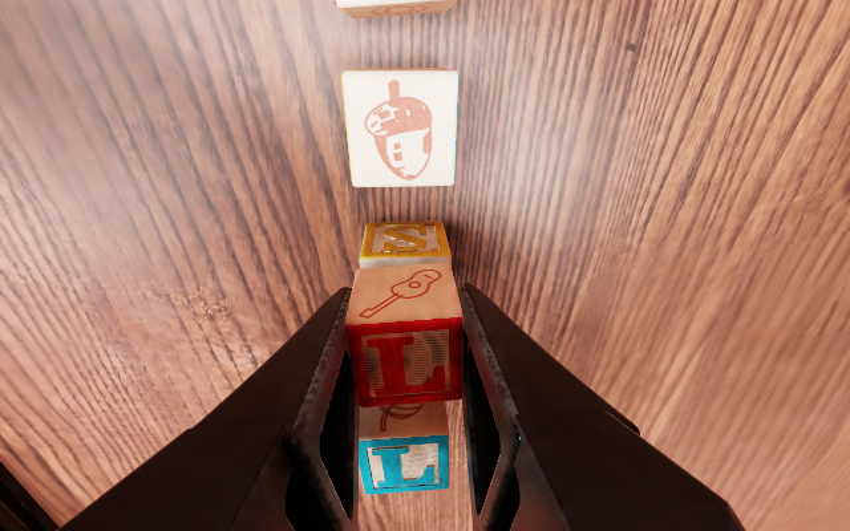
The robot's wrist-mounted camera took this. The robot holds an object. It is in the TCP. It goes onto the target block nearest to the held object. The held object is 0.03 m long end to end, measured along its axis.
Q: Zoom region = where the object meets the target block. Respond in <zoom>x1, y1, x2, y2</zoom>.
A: <zoom>310, 220, 490, 400</zoom>
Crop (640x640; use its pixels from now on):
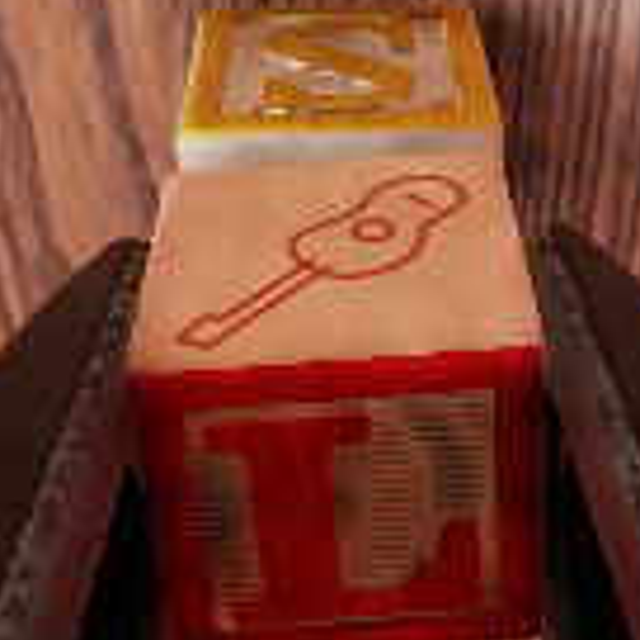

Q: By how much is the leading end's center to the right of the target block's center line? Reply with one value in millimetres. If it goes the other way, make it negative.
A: -0.2

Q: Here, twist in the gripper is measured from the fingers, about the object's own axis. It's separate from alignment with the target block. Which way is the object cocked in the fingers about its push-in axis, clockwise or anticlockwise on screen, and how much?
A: anticlockwise, 2°

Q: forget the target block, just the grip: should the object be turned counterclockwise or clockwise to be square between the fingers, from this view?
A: clockwise

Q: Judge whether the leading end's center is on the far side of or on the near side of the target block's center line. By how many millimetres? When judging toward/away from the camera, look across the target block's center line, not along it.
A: far side, 1.6 mm

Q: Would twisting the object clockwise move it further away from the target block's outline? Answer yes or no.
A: No

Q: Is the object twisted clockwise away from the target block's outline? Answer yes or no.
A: No

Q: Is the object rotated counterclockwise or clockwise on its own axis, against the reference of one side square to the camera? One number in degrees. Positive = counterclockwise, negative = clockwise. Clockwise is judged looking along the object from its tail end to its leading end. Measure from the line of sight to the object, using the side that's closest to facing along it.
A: 3

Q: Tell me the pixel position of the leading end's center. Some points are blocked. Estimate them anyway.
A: (343, 295)

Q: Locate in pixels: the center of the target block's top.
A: (344, 269)

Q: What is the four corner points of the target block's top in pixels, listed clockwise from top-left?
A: (171, 134), (506, 124), (496, 388), (199, 400)

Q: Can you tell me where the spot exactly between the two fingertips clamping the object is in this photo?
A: (339, 303)

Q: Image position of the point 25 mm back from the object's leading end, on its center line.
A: (348, 477)

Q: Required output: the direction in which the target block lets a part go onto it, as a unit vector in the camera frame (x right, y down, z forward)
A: [-0.06, -0.49, 0.87]

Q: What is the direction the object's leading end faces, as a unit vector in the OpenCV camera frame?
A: [-0.06, -0.47, 0.88]

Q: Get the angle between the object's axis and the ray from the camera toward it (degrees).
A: 34°

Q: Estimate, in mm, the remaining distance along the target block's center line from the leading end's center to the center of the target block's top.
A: 1.9 mm

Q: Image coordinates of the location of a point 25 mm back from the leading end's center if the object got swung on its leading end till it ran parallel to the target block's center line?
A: (348, 481)

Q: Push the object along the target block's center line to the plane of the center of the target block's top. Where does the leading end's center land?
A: (343, 283)

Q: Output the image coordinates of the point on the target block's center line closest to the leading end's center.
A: (345, 281)
